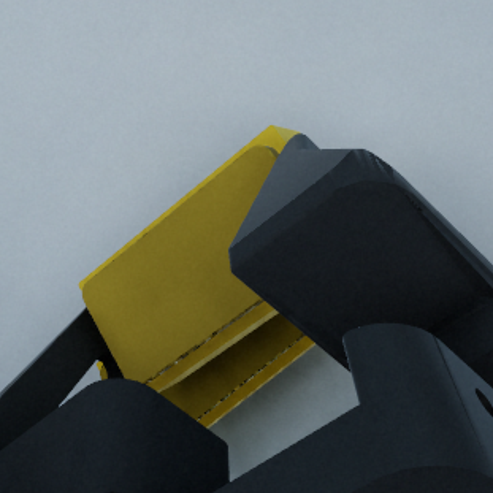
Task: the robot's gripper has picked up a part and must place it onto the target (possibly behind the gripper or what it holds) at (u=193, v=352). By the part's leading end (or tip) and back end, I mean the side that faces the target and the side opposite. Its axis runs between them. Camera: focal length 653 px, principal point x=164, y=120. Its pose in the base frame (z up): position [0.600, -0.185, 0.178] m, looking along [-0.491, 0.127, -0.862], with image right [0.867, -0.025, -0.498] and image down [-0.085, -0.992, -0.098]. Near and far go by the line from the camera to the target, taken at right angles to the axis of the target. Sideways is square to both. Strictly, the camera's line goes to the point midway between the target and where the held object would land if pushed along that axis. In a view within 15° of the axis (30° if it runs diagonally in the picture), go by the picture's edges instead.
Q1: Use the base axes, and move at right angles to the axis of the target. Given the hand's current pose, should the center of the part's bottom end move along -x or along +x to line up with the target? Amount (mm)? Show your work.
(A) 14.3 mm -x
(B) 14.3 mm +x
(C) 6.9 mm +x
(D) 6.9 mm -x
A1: Move down in the image ≈ 17.9 mm, along [0.33, -0.94, 0.00]
Move farther from the camera ≈ 21.5 mm, along [-0.94, -0.33, 0.00]
x: 17.9 × 0.33 + 21.5 × -0.94 = -14.3 mm
So: A

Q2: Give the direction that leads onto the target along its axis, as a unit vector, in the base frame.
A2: [0.00, 0.00, -1.00]

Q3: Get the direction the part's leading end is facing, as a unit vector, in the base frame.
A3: [-0.01, 0.01, -1.00]

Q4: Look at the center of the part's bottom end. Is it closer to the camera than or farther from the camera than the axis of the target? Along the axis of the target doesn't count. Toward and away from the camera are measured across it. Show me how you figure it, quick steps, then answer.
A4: Leading end at x=237, y=259, target at x=193, y=352
Gap along the axis ≈ 2.4 mm
Pushed straight on, it lands at x=241, y=258
Its miss has a component of 75.3 px closer to the camera
Scale that way ≈ 3.5 px/mm
Offset = 75.3 / 3.5 = 21.5 mm
So: closer

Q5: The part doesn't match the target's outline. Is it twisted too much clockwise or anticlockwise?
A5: clockwise

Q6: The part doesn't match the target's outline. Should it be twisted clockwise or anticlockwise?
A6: anticlockwise

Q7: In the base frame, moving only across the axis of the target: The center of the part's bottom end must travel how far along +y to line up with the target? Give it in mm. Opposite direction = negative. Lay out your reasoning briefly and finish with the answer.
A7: Move down in the image ≈ 17.9 mm, along [0.33, -0.94, 0.00]
Move farther from the camera ≈ 21.5 mm, along [-0.94, -0.33, 0.00]
y: 17.9 × -0.94 + 21.5 × -0.33 = -23.9 mm
So: -23.9
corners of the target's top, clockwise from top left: x=94, y=370, x=242, y=238, x=311, y=331, x=146, y=461
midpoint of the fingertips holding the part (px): x=209, y=237
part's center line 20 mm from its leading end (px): x=201, y=268
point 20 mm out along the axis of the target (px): x=153, y=370
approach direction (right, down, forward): [0.50, 0.10, 0.86]
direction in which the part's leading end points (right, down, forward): [0.49, 0.09, 0.87]
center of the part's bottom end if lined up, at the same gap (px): x=189, y=354
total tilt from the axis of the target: 1°
